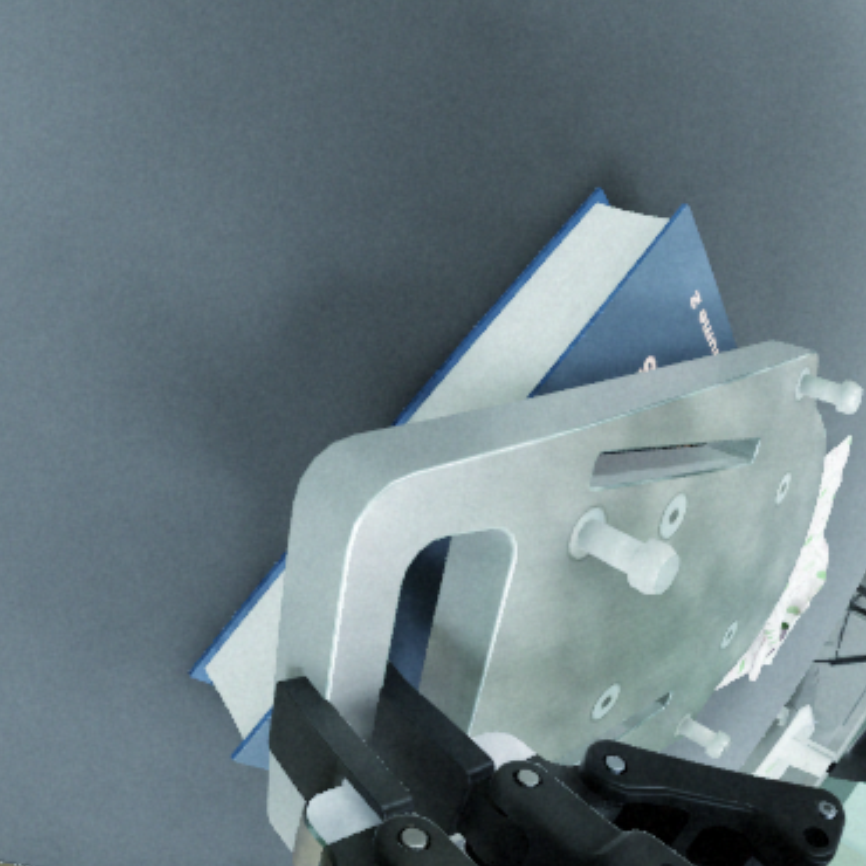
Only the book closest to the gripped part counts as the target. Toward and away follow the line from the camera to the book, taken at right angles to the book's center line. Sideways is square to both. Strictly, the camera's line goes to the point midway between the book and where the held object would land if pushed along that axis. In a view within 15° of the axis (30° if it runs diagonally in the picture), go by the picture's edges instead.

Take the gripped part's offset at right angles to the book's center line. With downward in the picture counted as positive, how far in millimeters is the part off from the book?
-11.4 mm
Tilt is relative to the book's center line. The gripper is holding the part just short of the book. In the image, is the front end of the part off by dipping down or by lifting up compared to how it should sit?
down
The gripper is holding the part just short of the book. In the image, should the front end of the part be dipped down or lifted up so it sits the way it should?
up
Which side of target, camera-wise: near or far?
Near.
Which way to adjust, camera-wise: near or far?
Far.
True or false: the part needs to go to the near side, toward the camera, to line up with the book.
False
